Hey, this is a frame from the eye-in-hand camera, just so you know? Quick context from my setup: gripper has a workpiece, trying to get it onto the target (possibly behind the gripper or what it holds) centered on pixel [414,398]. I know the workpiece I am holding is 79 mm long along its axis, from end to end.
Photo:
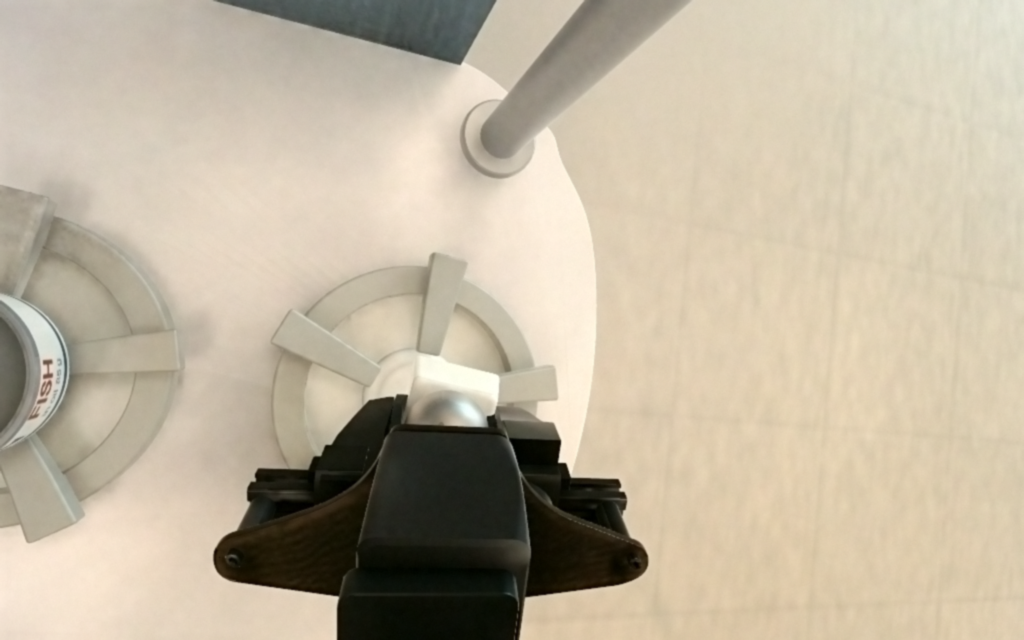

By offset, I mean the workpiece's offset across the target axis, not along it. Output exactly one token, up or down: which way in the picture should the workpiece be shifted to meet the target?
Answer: down
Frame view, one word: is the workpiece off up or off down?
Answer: up
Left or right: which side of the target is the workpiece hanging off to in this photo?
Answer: right
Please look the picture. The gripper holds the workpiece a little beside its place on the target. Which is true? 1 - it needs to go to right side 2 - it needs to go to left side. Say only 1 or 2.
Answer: 2
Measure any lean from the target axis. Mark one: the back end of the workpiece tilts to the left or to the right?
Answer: left
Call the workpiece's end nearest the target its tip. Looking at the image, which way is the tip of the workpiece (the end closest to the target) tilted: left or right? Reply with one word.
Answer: right
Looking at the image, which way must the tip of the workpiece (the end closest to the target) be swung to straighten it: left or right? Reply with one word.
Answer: left
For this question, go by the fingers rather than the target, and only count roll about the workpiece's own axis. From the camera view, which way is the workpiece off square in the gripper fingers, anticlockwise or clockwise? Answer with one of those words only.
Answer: clockwise
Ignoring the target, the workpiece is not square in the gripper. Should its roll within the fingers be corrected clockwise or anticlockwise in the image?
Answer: Anticlockwise
